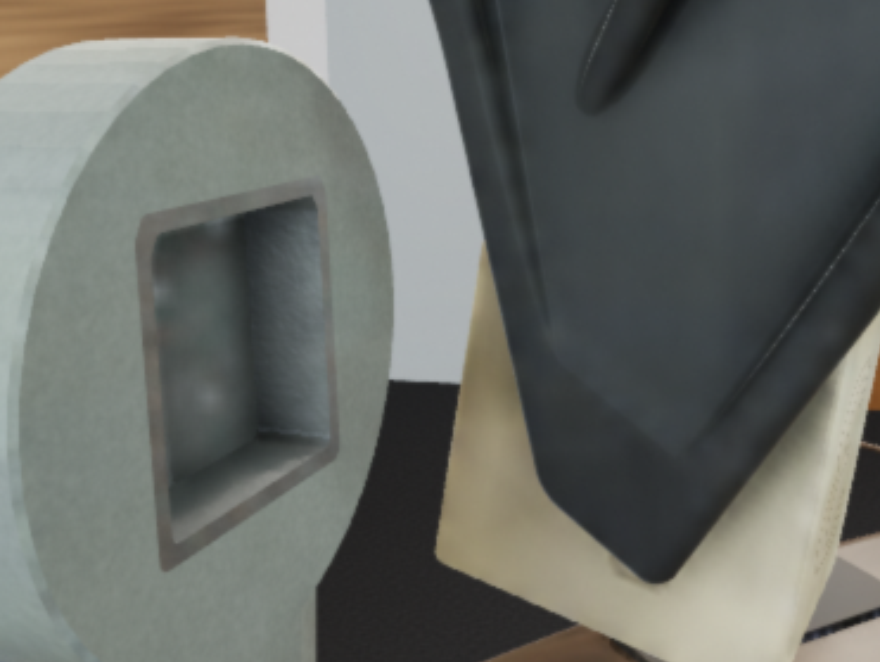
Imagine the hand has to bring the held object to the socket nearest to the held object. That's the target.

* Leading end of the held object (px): (524, 359)
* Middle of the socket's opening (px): (251, 353)
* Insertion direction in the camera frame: [-0.94, -0.02, 0.34]
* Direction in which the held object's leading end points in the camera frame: [-0.91, -0.21, 0.36]
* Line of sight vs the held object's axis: 70°
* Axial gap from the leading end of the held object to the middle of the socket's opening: 33.7 mm
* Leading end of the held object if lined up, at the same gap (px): (546, 380)
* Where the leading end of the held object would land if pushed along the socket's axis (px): (217, 334)
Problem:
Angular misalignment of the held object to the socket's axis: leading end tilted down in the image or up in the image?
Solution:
Up
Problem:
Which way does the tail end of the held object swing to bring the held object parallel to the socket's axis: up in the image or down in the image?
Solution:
Up
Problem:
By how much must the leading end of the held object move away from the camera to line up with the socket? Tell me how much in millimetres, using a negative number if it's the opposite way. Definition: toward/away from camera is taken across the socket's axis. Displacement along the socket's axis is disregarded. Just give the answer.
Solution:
6.6
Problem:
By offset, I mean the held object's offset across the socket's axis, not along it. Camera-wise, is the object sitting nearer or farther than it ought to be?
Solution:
nearer
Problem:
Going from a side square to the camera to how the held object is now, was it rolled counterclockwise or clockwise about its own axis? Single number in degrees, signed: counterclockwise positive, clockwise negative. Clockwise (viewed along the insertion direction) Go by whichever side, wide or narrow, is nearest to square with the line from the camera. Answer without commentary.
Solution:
21
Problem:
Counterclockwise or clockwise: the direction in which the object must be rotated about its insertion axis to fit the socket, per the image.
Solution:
counterclockwise
